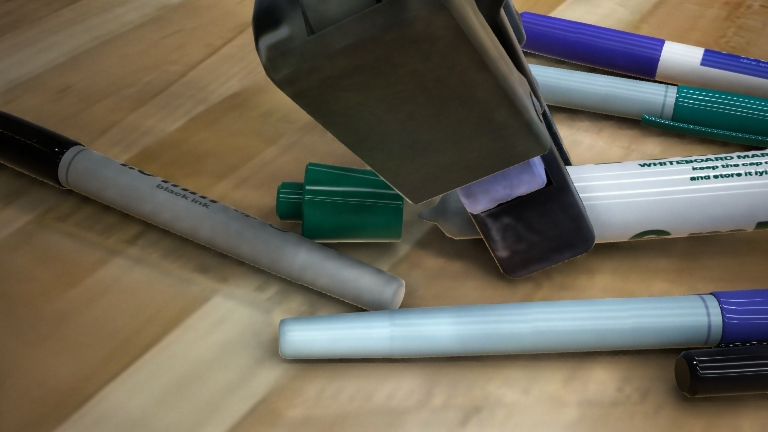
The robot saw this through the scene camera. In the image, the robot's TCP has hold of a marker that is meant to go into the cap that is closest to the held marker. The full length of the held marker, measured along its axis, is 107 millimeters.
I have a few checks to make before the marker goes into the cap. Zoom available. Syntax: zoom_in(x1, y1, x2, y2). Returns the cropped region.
zoom_in(350, 140, 500, 290)
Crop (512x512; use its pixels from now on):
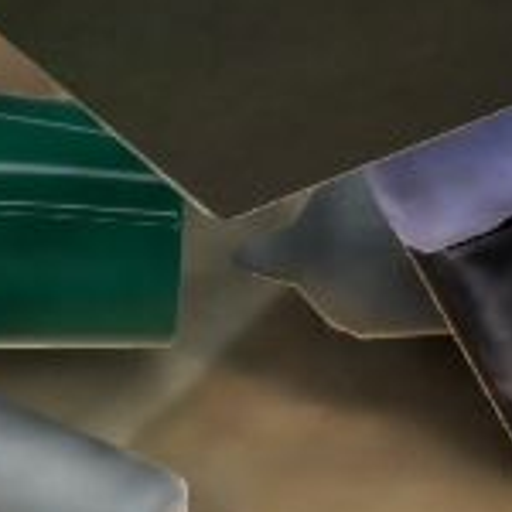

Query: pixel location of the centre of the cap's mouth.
[179, 230]

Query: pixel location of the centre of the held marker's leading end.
[232, 259]

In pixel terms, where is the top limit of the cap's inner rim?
[184, 124]

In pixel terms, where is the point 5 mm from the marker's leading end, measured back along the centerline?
[307, 253]

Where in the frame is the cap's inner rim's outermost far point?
[178, 230]

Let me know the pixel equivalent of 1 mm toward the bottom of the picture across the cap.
15.0

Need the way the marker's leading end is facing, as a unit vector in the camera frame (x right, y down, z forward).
[-0.99, 0.08, 0.08]

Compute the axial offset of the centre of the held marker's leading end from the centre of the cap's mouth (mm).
4 mm

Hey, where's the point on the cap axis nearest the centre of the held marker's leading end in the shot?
[234, 233]

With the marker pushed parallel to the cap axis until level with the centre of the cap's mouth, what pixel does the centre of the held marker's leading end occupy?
[177, 256]

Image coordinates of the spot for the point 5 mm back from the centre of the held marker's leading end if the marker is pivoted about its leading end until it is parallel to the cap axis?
[307, 262]

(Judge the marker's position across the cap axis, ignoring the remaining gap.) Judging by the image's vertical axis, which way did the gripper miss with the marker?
Down

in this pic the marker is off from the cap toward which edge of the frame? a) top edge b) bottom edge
b

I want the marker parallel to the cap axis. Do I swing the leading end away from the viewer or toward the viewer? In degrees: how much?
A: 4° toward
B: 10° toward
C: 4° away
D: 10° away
A

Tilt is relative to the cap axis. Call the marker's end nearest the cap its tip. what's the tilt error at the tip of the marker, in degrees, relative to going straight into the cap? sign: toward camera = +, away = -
-4°

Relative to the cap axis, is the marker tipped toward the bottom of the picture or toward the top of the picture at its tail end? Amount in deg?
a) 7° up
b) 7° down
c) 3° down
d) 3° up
a

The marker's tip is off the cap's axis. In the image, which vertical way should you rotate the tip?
Up

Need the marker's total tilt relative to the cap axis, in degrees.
8°
